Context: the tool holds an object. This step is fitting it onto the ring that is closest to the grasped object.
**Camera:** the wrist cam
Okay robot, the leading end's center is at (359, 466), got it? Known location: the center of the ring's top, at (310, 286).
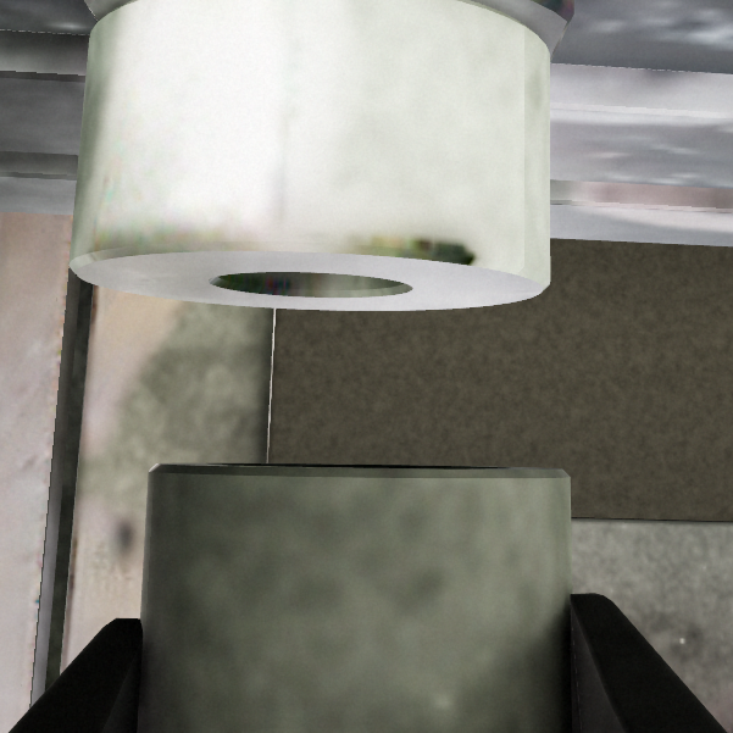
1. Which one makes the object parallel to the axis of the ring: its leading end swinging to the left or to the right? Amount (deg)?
right, 1°

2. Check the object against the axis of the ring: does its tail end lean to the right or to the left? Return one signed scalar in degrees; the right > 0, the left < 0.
1
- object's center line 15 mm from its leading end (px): (356, 662)
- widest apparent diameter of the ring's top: 483 px
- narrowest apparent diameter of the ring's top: 58 px
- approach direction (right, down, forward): [0.03, -0.97, 0.25]
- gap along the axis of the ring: 14.6 mm
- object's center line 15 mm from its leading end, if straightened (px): (353, 662)
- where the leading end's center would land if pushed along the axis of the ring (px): (365, 287)
